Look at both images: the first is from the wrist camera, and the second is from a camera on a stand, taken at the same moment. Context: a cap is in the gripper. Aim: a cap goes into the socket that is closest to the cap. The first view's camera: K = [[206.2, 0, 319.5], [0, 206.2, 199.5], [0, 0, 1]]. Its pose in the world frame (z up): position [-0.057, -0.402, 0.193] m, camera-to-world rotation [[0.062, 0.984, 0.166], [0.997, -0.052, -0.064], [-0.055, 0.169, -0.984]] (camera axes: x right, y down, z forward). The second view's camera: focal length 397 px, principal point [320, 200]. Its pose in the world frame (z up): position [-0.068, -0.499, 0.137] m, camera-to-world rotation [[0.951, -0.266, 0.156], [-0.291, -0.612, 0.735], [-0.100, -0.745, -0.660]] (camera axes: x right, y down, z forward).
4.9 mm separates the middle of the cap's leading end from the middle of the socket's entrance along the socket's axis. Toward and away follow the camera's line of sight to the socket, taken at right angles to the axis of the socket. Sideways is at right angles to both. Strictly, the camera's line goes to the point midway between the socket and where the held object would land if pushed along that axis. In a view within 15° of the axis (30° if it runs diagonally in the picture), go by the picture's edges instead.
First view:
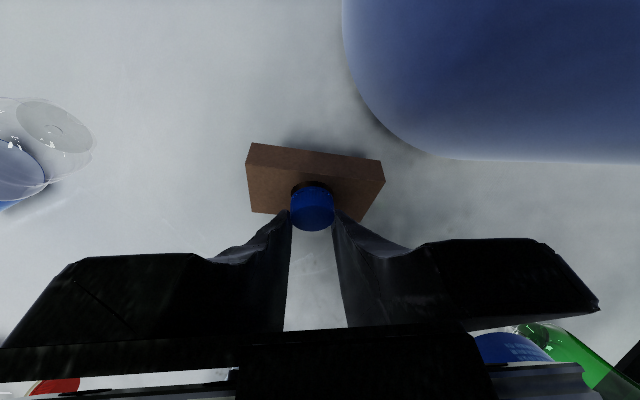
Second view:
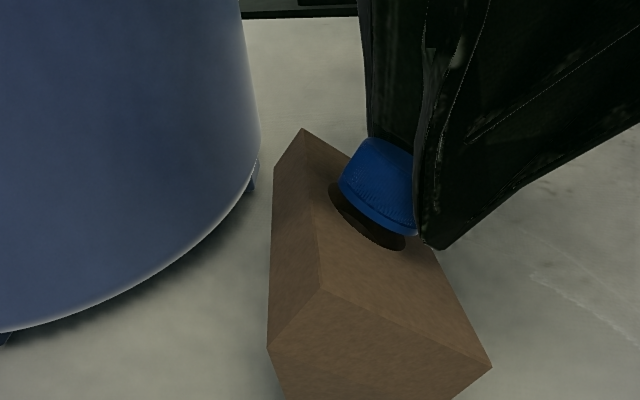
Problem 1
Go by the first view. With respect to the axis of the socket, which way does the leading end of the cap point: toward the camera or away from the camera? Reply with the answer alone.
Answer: Away

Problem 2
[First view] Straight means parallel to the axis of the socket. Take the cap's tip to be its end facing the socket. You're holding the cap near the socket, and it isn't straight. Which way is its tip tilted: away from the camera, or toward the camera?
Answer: away

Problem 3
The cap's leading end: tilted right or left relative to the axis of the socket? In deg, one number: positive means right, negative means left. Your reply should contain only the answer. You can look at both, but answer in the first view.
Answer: -3
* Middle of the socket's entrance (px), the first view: [312, 195]
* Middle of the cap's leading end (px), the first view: [312, 201]
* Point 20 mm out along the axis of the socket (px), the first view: [311, 219]
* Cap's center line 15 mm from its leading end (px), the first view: [312, 219]
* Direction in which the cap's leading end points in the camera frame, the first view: [-0.05, -0.74, 0.67]
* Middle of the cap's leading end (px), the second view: [378, 204]
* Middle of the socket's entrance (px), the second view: [367, 214]
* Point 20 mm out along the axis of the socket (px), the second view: [409, 165]
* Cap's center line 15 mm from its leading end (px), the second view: [406, 164]
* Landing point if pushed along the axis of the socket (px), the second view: [368, 215]
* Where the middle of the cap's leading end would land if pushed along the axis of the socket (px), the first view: [312, 196]

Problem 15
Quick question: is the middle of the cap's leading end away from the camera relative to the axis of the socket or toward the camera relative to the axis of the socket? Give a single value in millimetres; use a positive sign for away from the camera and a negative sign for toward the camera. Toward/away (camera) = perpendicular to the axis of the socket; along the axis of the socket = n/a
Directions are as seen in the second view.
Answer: 0.3
